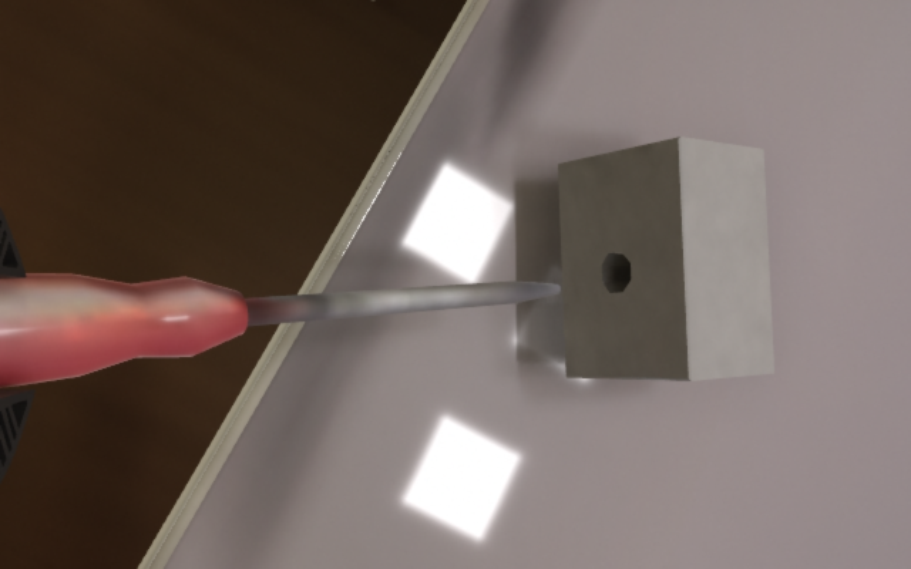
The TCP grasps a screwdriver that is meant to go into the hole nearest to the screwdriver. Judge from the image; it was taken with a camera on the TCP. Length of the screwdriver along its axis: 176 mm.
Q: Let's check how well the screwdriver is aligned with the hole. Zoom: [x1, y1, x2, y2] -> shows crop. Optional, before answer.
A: [470, 180, 690, 400]
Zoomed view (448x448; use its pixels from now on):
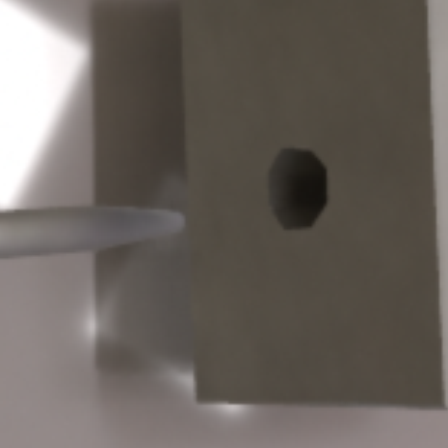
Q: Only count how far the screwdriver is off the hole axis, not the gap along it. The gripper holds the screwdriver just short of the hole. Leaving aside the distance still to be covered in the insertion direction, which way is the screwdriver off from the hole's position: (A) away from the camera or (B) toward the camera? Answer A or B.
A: B
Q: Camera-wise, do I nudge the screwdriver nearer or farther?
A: farther
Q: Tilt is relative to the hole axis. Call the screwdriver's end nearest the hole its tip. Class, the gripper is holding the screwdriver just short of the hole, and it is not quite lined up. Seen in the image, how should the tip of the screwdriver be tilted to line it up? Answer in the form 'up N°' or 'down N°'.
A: down 3°
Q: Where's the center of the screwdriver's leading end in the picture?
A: (179, 221)
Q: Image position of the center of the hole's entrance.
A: (295, 188)
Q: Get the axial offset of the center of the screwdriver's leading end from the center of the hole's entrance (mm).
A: 25
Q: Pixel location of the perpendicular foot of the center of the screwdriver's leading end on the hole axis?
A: (169, 186)
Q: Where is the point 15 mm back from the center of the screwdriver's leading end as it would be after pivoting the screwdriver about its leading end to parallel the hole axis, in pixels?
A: (96, 221)
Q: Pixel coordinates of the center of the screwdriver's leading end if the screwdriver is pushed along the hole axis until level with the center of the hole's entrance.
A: (305, 221)
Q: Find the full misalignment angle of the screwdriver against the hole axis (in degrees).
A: 3
